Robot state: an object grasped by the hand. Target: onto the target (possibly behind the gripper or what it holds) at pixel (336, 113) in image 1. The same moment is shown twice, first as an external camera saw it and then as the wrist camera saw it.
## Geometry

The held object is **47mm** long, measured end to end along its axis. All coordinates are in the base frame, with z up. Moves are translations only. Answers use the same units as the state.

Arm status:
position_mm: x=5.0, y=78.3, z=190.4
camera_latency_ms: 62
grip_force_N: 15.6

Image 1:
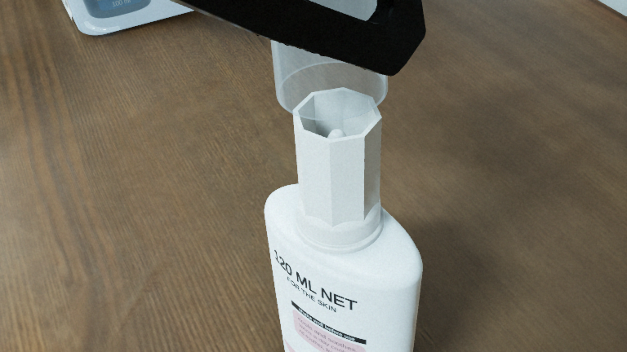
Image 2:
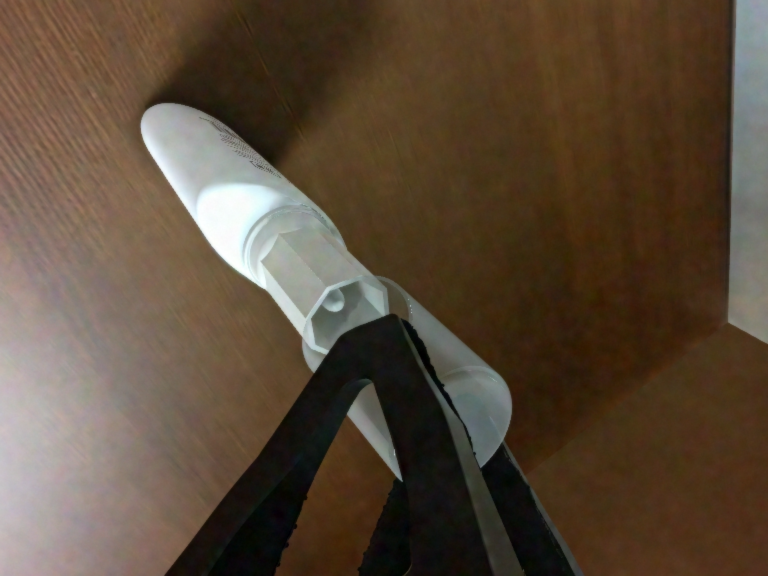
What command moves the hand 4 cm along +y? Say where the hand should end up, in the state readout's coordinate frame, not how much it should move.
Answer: x=5.0, y=118.3, z=190.4
